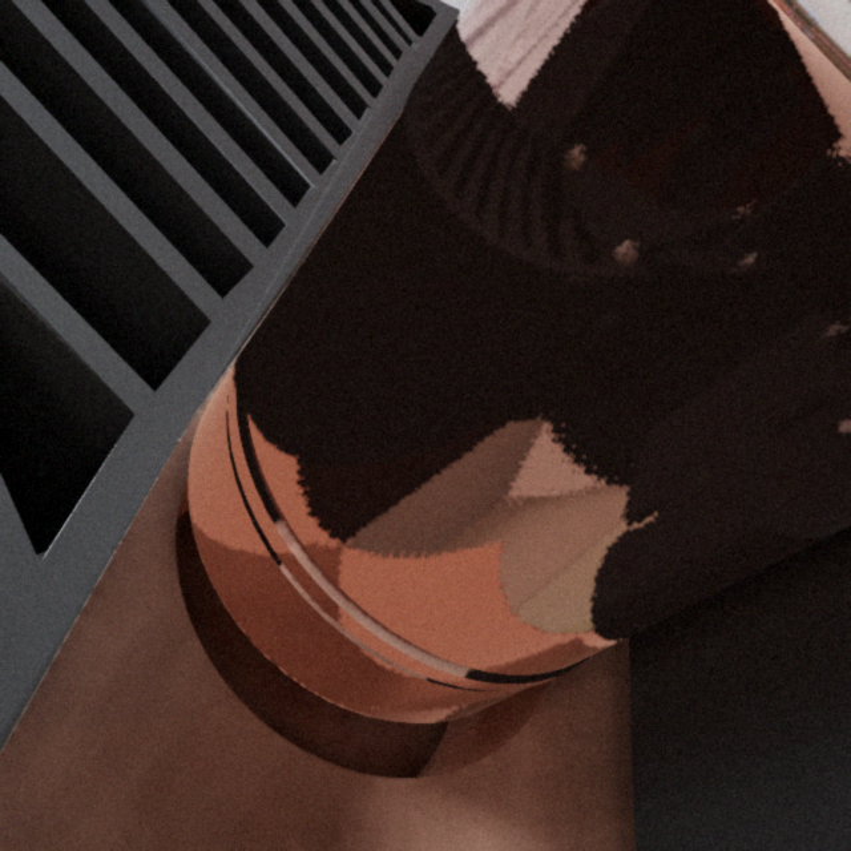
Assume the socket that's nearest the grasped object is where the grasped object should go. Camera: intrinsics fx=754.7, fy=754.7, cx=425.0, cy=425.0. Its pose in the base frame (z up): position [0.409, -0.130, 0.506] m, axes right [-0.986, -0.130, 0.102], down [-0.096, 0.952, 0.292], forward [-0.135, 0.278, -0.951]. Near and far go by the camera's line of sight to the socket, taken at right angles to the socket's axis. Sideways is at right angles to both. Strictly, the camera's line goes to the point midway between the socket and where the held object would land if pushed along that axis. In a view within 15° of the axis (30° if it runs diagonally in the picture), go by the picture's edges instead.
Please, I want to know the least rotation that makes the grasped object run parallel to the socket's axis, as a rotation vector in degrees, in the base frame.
[-2, 3, 4]
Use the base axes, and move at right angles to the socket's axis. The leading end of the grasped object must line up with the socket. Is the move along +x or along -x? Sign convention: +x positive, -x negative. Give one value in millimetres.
-2.1
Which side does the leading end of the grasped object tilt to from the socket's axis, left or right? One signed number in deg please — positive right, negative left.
-3
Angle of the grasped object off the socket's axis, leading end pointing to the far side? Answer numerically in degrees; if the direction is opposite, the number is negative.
-4
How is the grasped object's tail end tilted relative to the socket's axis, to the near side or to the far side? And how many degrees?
Far side, 4°
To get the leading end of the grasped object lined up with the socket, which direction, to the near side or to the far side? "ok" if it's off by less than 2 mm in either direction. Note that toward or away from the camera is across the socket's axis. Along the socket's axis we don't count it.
ok
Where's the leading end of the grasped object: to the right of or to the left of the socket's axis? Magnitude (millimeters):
Left, 3.0 mm
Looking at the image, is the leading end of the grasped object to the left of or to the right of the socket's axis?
Left
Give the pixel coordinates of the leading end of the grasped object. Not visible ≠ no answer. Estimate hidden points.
(383, 518)
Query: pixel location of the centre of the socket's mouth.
(389, 552)
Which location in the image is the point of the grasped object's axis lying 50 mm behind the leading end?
(785, 154)
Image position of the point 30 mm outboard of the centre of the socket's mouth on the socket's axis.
(552, 392)
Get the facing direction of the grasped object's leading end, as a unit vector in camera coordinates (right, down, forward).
[-0.54, 0.54, 0.64]
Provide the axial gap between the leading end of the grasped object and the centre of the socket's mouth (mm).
2.9 mm
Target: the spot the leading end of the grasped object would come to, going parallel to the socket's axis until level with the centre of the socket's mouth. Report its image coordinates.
(371, 530)
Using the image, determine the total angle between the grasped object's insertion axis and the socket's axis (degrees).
5°
